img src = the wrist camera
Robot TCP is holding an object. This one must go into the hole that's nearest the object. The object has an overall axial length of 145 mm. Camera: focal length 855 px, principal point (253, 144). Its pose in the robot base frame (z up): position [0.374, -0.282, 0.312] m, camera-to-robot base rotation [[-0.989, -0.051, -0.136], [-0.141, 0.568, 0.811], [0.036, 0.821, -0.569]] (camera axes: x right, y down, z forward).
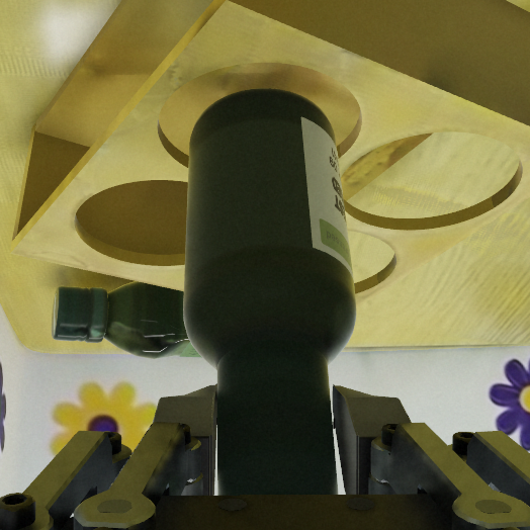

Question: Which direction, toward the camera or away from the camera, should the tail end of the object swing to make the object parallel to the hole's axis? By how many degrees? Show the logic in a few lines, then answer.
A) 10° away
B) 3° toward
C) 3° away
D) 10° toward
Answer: If it were straight, the object would be seen about 55° from end-on
It's seen about 45° from end-on
Its tail end leans 55 - 45 = 10° toward the camera, so its leading end points away from the camera
Answer: A
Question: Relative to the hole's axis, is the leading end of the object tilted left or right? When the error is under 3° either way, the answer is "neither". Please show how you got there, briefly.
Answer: Leading end at (262, 133)
50 mm back along its center line: (267, 258)
If it were straight, that would be at (269, 272)
The difference has a component of 1.1 px left
At about 3.46 px/mm, that's 1.1 / 3.46 = 0.3 mm
Its tail end leans asin(0.3 / 50) = 0° that way
Answer: neither
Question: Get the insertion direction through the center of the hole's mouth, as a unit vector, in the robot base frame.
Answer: [0.00, 0.00, -1.00]
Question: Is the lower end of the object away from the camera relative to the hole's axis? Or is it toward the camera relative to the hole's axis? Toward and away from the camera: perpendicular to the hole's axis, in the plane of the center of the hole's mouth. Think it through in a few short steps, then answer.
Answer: Leading end at (262, 133), hole at (259, 128)
Gap along the axis ≈ 7.4 mm
Pushed straight in, it lands at (261, 115)
Its miss has a component of 12.9 px toward the camera
Scale that way ≈ 1.77 px/mm
Offset = 12.9 / 1.77 = 7.3 mm
Answer: Toward
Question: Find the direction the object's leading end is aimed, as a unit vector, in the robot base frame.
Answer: [-0.03, 0.16, -0.99]
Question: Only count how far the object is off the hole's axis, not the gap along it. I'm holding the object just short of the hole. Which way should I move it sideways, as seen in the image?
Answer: Left.
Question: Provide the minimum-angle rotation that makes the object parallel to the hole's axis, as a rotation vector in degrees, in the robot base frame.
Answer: [-9, -2, 0]
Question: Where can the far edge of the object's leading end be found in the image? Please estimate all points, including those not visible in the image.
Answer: (264, 177)
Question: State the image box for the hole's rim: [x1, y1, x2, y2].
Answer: [156, 62, 361, 183]
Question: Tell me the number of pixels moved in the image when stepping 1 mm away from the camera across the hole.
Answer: 1.7
